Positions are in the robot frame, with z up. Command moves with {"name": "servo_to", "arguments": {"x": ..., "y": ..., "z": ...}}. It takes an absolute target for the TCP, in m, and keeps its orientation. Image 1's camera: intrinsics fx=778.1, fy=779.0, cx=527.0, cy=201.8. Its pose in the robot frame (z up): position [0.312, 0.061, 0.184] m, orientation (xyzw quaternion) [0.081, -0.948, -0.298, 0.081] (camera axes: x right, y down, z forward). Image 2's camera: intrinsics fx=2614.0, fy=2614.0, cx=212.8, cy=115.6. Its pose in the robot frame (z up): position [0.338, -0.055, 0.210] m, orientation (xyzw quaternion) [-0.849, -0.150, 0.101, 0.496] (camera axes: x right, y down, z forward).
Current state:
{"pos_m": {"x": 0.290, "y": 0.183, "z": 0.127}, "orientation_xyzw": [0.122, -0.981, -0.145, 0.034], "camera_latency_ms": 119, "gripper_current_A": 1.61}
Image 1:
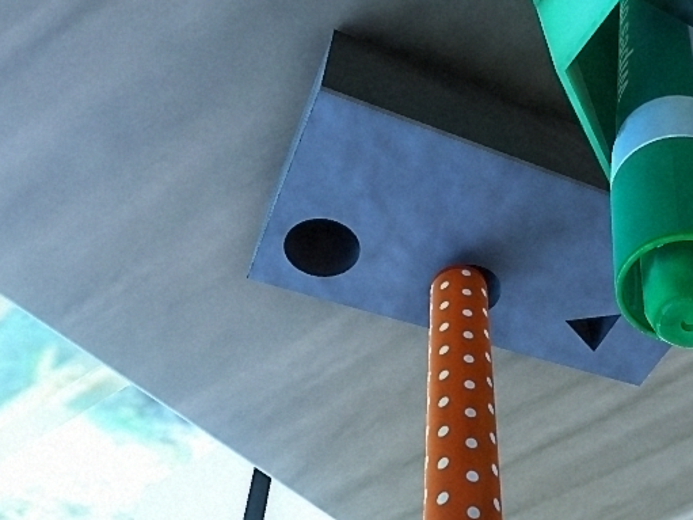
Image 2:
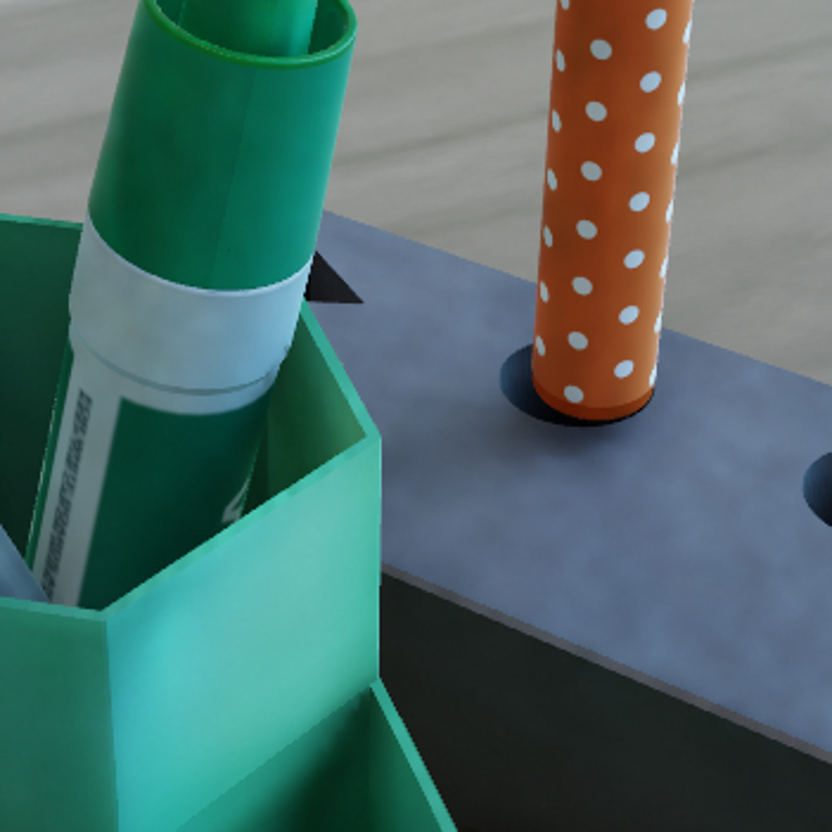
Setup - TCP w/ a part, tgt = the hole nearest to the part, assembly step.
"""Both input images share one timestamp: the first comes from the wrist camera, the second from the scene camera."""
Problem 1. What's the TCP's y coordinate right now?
0.183 m
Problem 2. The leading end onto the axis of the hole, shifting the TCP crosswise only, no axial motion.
{"name": "servo_to", "arguments": {"x": 0.287, "y": 0.188, "z": 0.127}}
